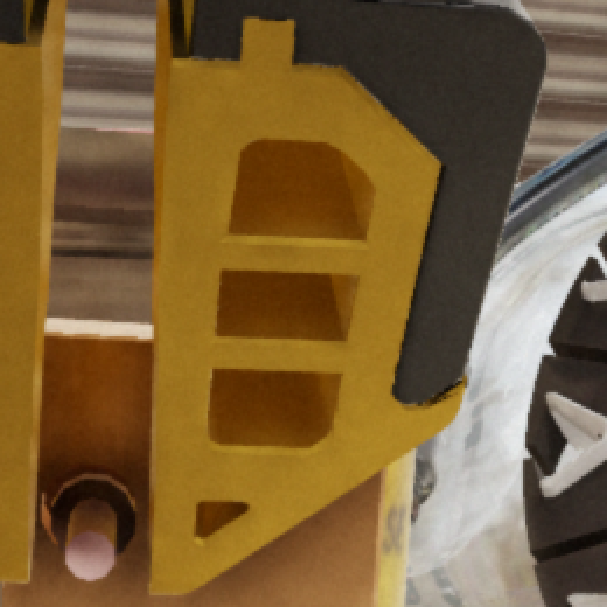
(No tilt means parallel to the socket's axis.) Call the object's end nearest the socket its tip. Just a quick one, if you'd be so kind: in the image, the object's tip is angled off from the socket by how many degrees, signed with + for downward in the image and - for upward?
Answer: -3°
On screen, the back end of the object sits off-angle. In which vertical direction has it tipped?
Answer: Down
